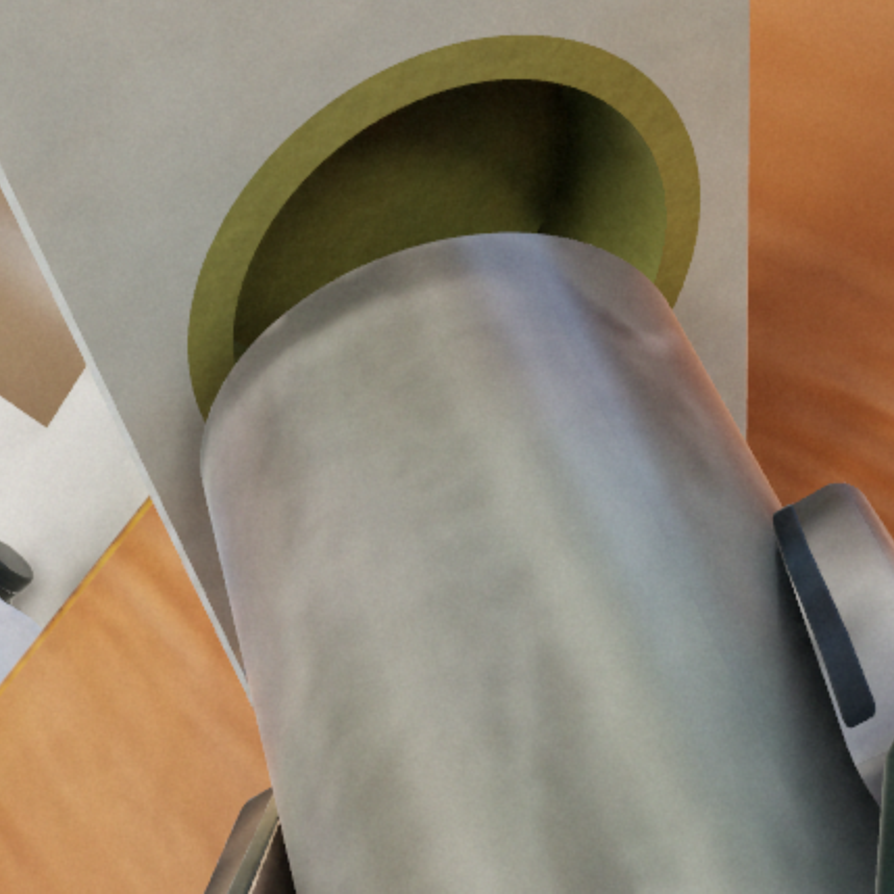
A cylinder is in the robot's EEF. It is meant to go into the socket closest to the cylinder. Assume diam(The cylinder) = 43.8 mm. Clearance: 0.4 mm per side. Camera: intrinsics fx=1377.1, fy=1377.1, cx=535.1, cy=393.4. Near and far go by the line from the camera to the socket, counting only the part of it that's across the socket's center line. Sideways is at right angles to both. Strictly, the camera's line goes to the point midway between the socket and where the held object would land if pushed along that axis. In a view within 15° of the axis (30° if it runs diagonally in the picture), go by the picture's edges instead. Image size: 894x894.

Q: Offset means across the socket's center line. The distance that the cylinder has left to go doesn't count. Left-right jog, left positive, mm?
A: -7.9 mm
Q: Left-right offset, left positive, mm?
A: 7.9 mm
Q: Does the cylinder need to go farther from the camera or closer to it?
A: Closer to the camera, by 0.7 mm.
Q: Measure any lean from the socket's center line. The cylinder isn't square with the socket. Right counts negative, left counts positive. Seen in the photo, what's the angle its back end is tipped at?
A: 10°
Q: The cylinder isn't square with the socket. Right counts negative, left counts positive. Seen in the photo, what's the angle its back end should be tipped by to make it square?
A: -10°
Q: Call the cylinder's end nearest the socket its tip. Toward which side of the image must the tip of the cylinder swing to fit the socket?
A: Left
